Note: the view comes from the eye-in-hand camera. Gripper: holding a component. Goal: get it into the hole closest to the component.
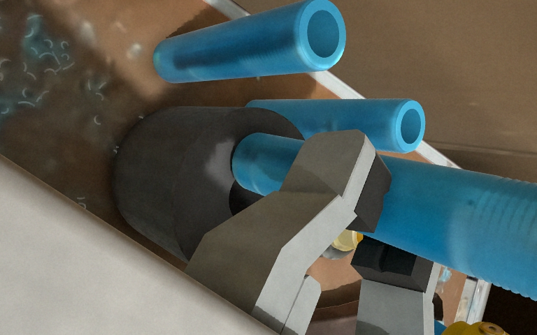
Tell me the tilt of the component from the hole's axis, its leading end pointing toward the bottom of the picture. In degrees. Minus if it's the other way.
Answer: -3
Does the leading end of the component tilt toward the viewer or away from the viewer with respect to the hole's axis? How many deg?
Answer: away, 1 degree
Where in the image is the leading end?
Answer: x=256, y=161
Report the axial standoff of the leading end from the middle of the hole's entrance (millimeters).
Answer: 3 mm
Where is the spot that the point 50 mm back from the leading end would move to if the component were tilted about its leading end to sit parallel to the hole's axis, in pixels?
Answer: x=364, y=182
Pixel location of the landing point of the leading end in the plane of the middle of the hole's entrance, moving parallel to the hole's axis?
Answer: x=251, y=160
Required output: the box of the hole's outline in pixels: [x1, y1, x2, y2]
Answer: [228, 167, 276, 225]
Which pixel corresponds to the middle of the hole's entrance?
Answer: x=253, y=196
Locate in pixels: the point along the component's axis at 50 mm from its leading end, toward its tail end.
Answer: x=360, y=190
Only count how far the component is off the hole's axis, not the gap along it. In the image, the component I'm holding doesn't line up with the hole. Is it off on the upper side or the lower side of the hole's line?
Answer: upper
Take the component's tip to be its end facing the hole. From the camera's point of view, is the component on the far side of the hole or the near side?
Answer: The near side
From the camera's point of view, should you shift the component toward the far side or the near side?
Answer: The far side
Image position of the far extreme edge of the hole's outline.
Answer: x=275, y=201
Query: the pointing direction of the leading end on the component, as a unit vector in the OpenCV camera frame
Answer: [-0.59, -0.17, 0.79]
